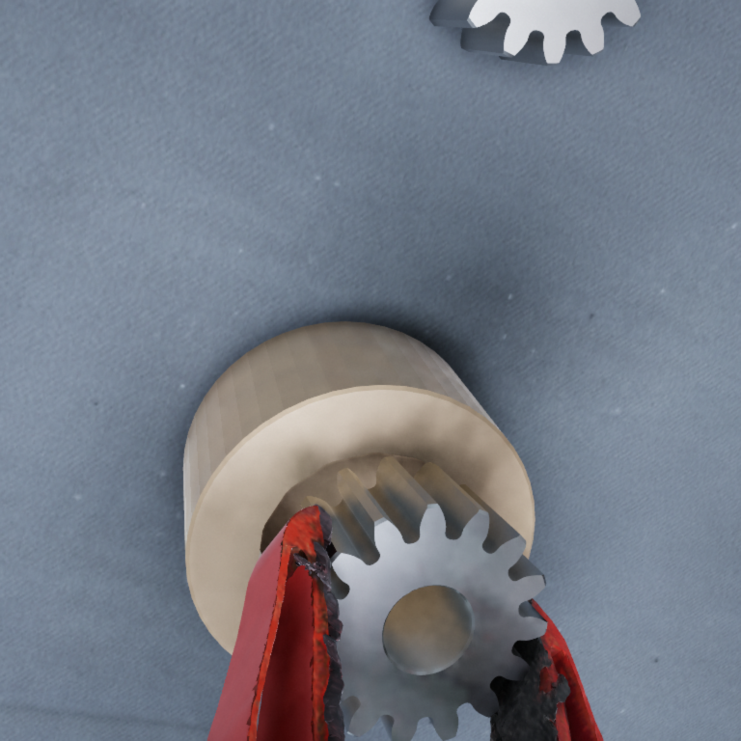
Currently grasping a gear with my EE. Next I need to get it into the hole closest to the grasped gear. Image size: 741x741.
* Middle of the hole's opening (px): (367, 550)
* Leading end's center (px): (385, 564)
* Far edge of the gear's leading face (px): (420, 654)
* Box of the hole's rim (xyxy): [258, 452, 471, 638]
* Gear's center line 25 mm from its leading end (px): (428, 629)
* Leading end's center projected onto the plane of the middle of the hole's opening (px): (373, 535)
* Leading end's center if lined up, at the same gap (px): (378, 580)
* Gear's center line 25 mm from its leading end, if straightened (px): (419, 652)

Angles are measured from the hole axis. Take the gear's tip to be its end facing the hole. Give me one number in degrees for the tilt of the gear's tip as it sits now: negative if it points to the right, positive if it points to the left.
+6°

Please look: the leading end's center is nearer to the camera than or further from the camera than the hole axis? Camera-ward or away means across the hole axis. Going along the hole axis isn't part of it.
Nearer

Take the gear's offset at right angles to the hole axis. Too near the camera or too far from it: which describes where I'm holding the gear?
Too near the camera.

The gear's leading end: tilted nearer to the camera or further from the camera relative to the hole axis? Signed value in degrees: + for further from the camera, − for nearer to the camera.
8
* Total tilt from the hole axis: 10°
